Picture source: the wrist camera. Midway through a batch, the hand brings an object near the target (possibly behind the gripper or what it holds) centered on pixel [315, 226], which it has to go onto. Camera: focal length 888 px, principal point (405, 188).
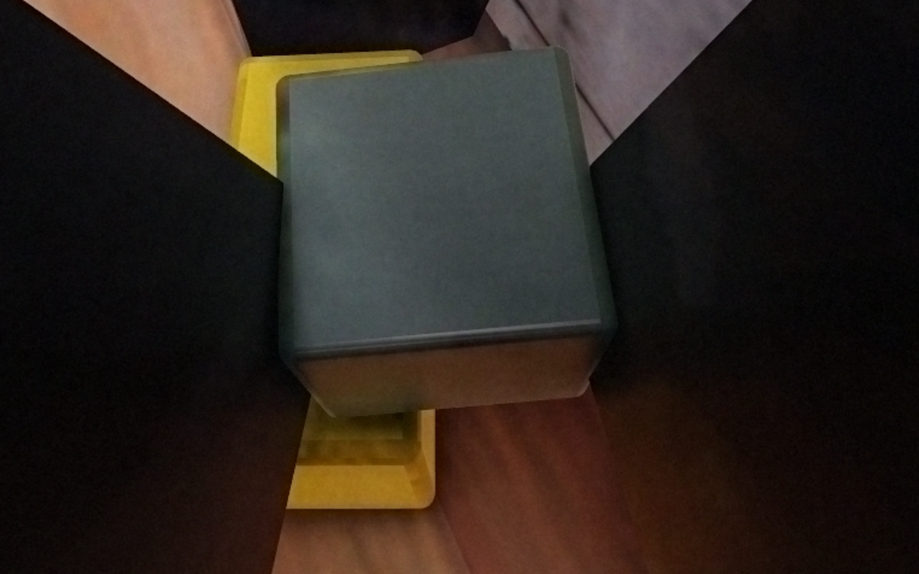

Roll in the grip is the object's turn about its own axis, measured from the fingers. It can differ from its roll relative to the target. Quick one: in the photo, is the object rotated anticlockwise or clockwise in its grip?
It's rotated anticlockwise in its grip.
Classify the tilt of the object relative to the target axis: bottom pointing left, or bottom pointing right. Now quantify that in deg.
1° right
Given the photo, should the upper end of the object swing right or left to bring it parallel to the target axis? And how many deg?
1° right
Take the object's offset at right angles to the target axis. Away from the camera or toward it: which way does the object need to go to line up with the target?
away
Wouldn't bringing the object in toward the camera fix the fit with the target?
No
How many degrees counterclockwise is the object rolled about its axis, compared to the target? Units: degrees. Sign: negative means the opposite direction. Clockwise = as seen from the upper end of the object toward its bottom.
5
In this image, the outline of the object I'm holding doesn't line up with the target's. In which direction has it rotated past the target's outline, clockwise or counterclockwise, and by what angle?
Counterclockwise, 5°.
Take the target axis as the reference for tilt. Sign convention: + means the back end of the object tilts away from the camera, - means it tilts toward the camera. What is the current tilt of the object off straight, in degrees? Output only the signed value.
-6
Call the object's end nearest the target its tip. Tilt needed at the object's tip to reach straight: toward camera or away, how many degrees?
Toward, 6°
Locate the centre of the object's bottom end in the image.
(444, 288)
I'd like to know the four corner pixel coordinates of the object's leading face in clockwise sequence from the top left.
(320, 191), (550, 168), (586, 397), (328, 421)
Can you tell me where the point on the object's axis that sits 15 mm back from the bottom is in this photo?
(438, 244)
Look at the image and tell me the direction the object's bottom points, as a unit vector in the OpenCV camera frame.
[0.09, 0.42, 0.91]
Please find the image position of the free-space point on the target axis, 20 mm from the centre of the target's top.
(284, 143)
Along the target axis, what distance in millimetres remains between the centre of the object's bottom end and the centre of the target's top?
2.0 mm
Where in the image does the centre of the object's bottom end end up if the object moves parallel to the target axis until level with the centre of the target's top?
(445, 294)
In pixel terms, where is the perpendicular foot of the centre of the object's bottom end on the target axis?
(313, 219)
